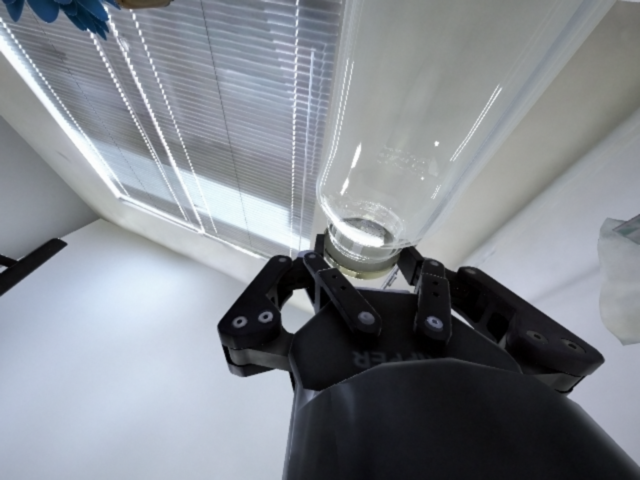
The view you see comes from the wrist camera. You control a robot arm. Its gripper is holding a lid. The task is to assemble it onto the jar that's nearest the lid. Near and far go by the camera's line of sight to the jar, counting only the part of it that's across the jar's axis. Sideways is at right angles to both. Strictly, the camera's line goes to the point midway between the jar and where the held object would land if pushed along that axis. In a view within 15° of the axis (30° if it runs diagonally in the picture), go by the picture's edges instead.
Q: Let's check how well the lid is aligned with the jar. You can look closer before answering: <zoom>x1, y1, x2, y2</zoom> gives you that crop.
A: <zoom>310, 200, 430, 320</zoom>
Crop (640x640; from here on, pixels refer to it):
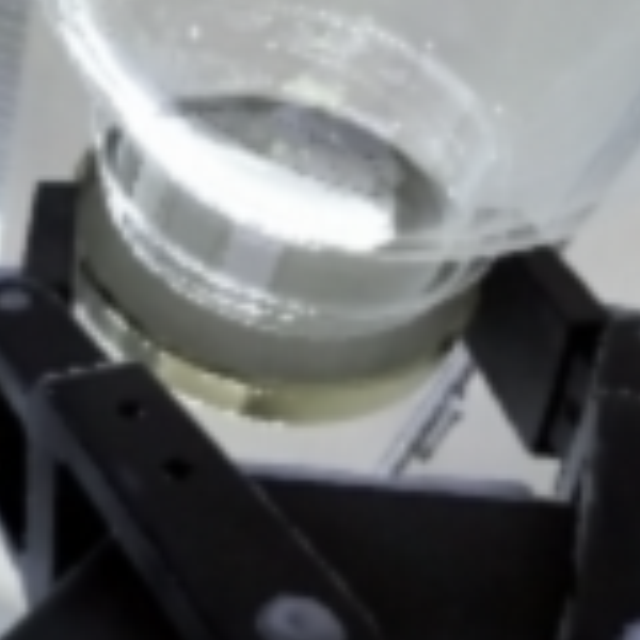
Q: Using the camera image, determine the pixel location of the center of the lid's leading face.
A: (272,219)
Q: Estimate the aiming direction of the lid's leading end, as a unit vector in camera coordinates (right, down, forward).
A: [0.07, -0.70, -0.71]
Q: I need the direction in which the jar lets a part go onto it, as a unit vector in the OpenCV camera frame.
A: [0.12, -0.68, -0.73]
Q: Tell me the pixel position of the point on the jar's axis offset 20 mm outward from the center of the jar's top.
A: (245,271)
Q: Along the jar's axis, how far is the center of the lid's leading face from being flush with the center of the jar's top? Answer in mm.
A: 6 mm
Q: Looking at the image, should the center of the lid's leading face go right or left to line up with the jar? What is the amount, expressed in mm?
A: 1 mm left
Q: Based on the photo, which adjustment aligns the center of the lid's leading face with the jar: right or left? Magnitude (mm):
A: 1 mm left
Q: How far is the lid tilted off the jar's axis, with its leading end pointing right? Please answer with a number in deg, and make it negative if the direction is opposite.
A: -4
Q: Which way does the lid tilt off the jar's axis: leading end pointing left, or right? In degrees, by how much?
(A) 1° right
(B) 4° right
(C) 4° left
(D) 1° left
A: C
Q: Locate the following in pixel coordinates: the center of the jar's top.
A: (279,191)
